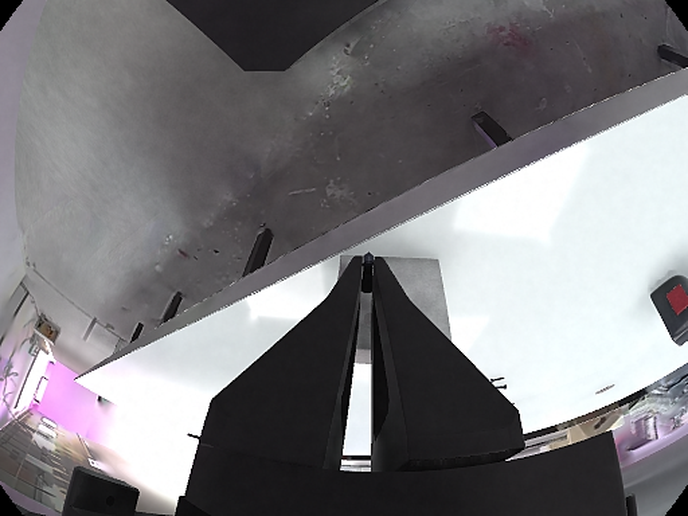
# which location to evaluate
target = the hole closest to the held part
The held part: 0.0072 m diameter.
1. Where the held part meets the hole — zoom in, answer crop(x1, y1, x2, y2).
crop(290, 220, 430, 360)
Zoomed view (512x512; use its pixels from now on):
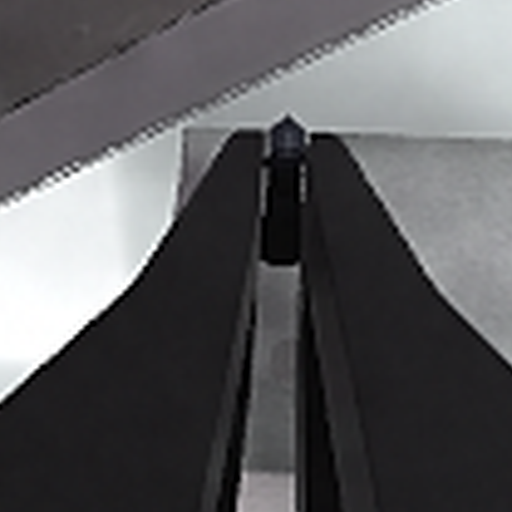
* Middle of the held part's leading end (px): (280, 239)
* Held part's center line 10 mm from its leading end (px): (284, 178)
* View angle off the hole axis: 31°
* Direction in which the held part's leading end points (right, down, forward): [0.02, 0.68, 0.74]
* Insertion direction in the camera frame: [0.02, 0.69, 0.72]
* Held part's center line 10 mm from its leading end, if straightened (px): (283, 176)
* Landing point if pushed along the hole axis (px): (270, 379)
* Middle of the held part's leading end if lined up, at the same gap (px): (313, 221)

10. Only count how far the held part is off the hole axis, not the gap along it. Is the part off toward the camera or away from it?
toward

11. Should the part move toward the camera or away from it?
away

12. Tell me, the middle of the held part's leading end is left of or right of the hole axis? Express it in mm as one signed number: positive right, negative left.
-3

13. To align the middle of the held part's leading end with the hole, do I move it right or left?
Right
